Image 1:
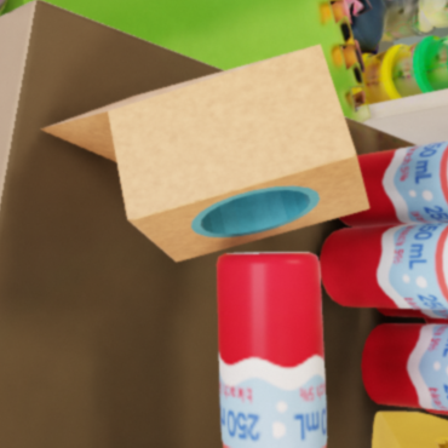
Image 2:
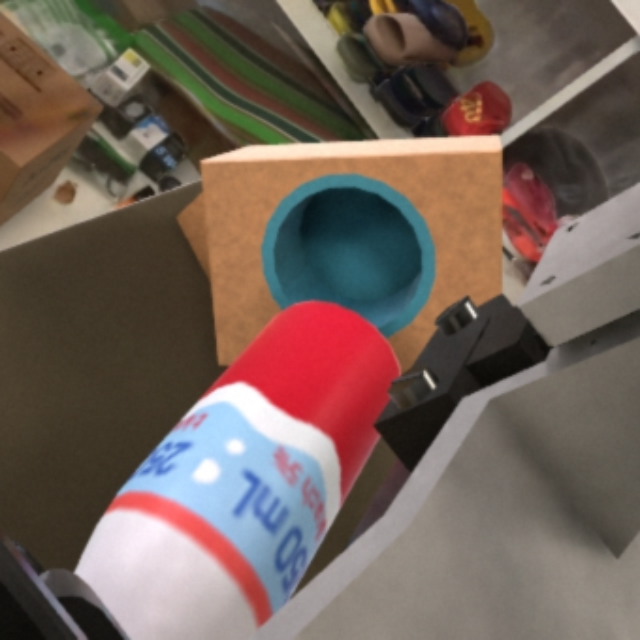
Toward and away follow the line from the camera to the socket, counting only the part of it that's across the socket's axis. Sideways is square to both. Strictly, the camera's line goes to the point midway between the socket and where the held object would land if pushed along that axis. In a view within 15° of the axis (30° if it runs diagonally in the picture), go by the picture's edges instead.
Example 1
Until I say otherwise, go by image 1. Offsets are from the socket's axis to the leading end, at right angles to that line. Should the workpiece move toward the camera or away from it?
toward
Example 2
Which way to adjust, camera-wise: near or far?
Near.
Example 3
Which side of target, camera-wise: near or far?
Far.
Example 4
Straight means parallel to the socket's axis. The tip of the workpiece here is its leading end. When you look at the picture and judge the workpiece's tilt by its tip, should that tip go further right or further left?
The tip should go further left.
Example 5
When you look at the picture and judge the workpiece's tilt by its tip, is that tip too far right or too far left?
The tip is too far right.
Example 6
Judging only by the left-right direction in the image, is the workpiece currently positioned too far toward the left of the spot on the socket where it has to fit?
No
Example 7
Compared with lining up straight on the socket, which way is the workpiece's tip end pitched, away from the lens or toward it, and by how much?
Toward the lens, 17°
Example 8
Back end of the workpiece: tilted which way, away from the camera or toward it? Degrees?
Away from the camera, 17°
